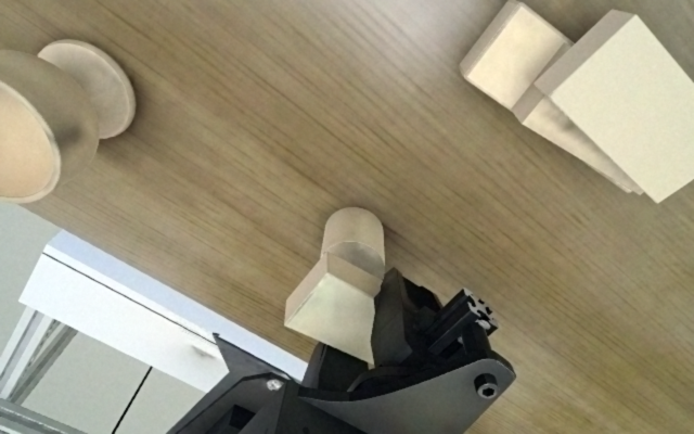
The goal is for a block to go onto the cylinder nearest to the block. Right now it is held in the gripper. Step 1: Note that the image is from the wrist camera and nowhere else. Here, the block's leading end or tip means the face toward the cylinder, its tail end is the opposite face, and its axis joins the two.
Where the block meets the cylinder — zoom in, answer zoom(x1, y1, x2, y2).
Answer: zoom(240, 200, 460, 420)
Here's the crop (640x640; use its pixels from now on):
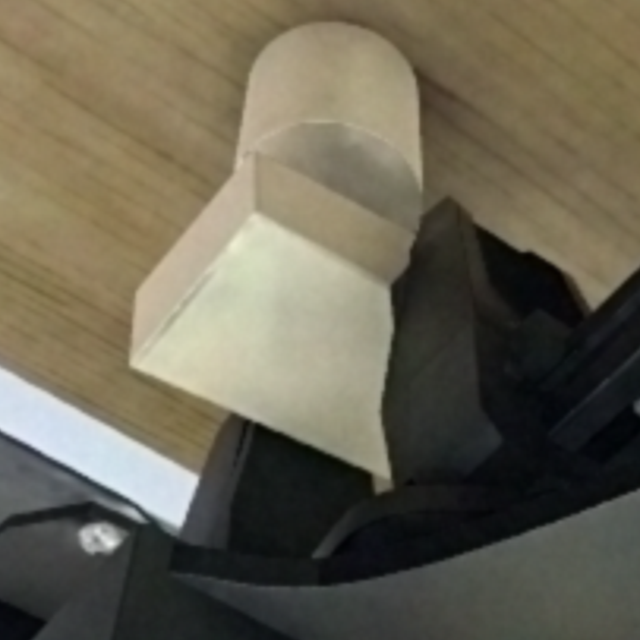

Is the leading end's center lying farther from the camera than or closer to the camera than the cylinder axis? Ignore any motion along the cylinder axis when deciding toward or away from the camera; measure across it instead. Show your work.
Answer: Leading end at [370, 311], cylinder at [327, 200]
Gap along the axis ≈ 16.3 mm
Pushed straight on, it lands at [371, 237]
Its miss has a component of 35.1 px farther from the camera
Scale that way ≈ 4.99 px/mm
Offset = 35.1 / 4.99 = 7.0 mm
Answer: farther

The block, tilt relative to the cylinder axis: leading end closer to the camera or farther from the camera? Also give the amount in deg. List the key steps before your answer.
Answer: Leading end at [370, 311]
10 mm back along its center line: [377, 362]
If it were straight, that would be at [369, 363]
The difference has a component of 1.1 px closer to the camera
At about 5.15 px/mm, that's 1.1 / 5.15 = 0.2 mm
Its tail end leans asin(0.2 / 10) = 1° that way, so its leading end points farther from the camera
Answer: farther, 1°

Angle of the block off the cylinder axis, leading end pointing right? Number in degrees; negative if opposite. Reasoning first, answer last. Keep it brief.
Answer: Leading end at [370, 311]
10 mm back along its center line: [377, 362]
If it were straight, that would be at [369, 363]
The difference has a component of 7.4 px right
At about 7.24 px/mm, that's 7.4 / 7.24 = 1.0 mm
Its tail end leans asin(1.0 / 10) = 6° that way, so its leading end points left
Answer: -6
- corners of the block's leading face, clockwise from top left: [253, 146], [595, 329], [467, 448], [134, 292]
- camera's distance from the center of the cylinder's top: 18.9 cm
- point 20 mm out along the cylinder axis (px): [321, 290]
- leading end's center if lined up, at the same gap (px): [322, 273]
